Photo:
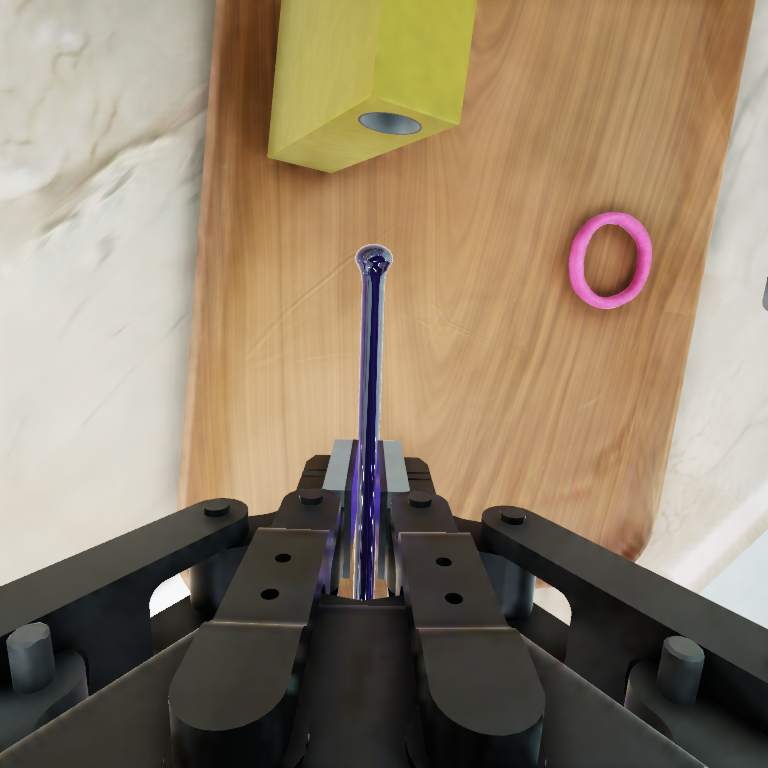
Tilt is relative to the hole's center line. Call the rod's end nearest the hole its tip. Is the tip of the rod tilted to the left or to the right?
The tip is tilted to the left.
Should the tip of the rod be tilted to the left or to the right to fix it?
The tip should be tilted to the right.
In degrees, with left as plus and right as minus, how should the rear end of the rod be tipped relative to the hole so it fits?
+5°
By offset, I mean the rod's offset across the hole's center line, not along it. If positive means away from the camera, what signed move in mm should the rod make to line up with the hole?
-9 mm
